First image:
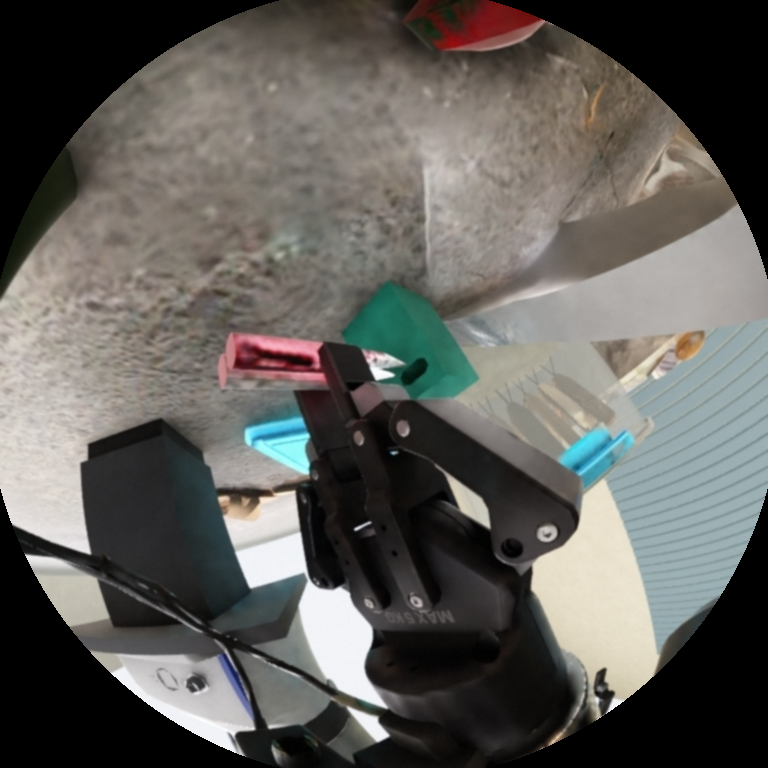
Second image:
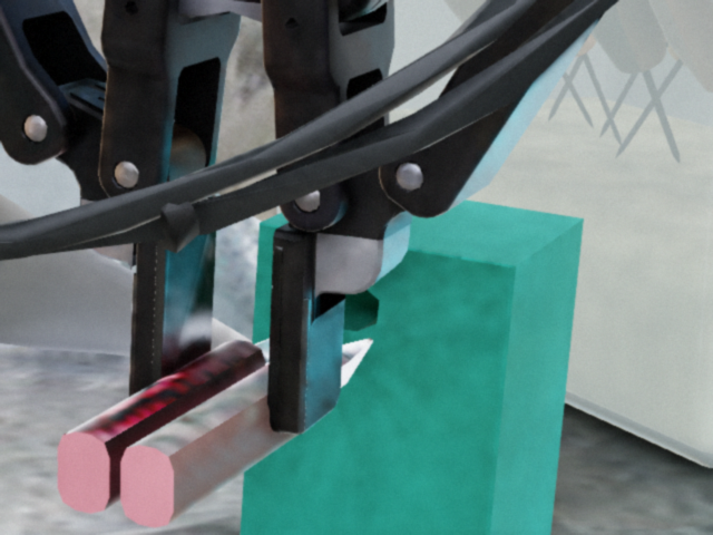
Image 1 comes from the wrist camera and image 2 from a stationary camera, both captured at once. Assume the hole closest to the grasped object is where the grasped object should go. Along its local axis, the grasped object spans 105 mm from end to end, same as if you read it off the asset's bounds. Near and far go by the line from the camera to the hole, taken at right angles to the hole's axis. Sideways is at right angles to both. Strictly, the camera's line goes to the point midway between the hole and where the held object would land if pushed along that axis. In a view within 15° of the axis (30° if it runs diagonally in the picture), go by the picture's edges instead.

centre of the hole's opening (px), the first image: [413, 371]
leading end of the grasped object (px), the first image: [400, 370]
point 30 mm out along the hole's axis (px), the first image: [381, 368]
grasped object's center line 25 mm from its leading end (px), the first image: [372, 367]
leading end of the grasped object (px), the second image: [347, 336]
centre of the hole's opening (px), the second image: [329, 303]
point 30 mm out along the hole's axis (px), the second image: [271, 338]
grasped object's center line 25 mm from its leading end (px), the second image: [300, 365]
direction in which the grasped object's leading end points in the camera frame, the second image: [0.37, -0.20, 0.91]
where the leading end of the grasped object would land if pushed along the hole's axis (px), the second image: [353, 332]
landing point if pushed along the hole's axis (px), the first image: [403, 370]
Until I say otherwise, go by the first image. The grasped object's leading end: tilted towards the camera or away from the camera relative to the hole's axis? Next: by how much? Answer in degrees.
0 degrees
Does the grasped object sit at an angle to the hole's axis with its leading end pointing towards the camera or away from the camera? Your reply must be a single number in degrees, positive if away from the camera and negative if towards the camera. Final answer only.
0
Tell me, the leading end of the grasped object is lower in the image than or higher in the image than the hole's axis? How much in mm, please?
0.3 mm higher
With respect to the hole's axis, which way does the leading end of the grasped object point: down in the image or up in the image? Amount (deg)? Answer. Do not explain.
1 degree up
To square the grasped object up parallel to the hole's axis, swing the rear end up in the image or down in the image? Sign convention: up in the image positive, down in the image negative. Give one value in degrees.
1
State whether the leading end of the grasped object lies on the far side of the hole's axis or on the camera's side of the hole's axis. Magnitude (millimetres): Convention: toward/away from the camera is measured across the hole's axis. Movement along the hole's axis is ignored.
7.9 mm to the far side
